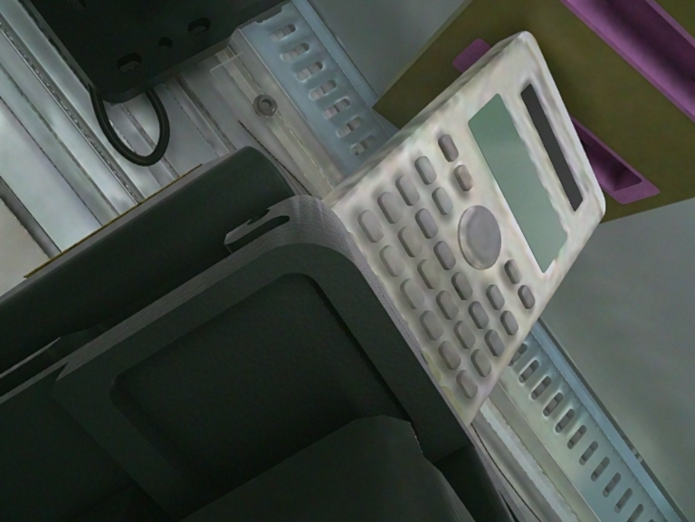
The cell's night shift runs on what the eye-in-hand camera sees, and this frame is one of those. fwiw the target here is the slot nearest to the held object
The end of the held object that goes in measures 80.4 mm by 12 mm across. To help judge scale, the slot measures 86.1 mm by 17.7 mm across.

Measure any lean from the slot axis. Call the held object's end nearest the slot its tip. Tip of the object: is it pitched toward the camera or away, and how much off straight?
Away, 18°
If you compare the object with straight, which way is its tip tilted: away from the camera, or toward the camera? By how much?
Away from the camera, 18 degrees
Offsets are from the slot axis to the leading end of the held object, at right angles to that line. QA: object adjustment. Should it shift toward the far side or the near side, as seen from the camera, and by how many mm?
Far side, 15 mm
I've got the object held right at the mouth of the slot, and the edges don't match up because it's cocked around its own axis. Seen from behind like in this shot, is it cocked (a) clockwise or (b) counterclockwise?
a
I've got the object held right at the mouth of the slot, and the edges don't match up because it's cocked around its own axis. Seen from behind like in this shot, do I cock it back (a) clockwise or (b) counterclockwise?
b
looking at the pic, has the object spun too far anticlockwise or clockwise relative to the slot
clockwise
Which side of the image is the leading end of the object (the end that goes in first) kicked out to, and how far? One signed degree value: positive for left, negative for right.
-8°
